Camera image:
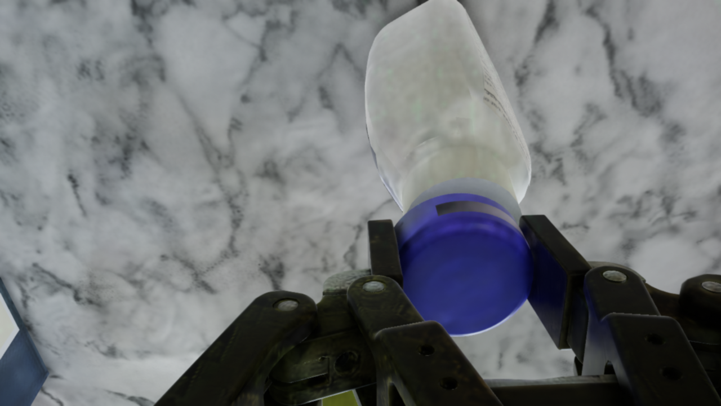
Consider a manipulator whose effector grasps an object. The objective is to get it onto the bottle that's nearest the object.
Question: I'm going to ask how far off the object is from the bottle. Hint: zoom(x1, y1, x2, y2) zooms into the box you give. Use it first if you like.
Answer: zoom(320, 50, 610, 340)
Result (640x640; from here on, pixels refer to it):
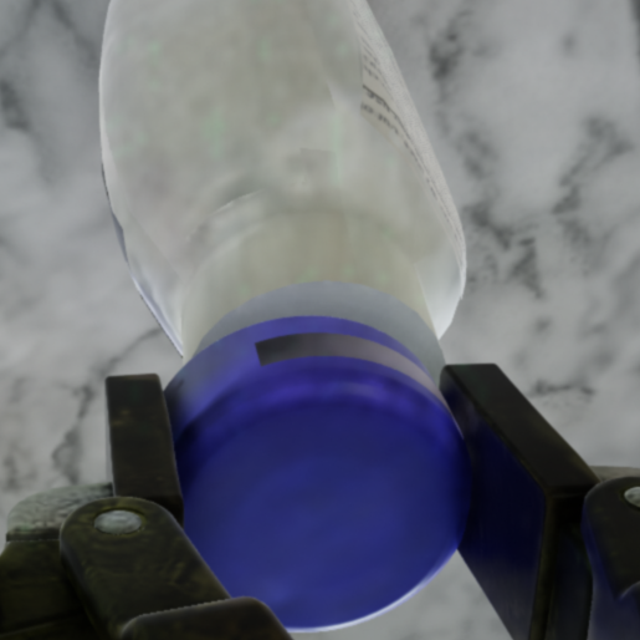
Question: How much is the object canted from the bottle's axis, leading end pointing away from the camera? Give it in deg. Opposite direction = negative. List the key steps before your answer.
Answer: If it were straight, the object would be seen about 40° from end-on
It's seen about 35° from end-on
Its back end leans 40 - 35 = 5° toward the camera, so its leading end points away from the camera
=> 5
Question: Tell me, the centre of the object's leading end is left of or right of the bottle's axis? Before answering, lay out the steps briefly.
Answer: Leading end at [293, 442], bottle at [314, 389]
Gap along the axis ≈ 10.3 mm
Pushed straight on, it lands at [286, 395]
Its miss has a component of 28.8 px left
Scale that way ≈ 7.19 px/mm
Offset = 28.8 / 7.19 = 4.0 mm
=> Left
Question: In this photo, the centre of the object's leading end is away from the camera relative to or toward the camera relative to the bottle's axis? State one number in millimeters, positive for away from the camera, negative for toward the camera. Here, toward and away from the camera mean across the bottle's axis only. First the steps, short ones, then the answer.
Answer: Leading end at [293, 442], bottle at [314, 389]
Gap along the axis ≈ 10.3 mm
Pushed straight on, it lands at [286, 395]
Its miss has a component of 2.1 px away from the camera
Scale that way ≈ 5.64 px/mm
Offset = 2.1 / 5.64 = 0.4 mm
=> 0.4
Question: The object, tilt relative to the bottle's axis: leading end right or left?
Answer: Left
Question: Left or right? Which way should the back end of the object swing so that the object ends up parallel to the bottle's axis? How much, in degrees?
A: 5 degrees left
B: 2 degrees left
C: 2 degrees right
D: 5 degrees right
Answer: A
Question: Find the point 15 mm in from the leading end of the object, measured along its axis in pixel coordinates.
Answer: [313, 508]
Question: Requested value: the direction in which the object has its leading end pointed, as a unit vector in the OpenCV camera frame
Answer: [-0.03, -0.47, 0.88]
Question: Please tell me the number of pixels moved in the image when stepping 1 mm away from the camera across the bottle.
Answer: 5.7
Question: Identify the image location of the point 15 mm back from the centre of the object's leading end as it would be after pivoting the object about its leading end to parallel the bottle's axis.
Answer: [304, 519]
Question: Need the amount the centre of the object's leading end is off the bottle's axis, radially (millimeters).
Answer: 4.0 mm
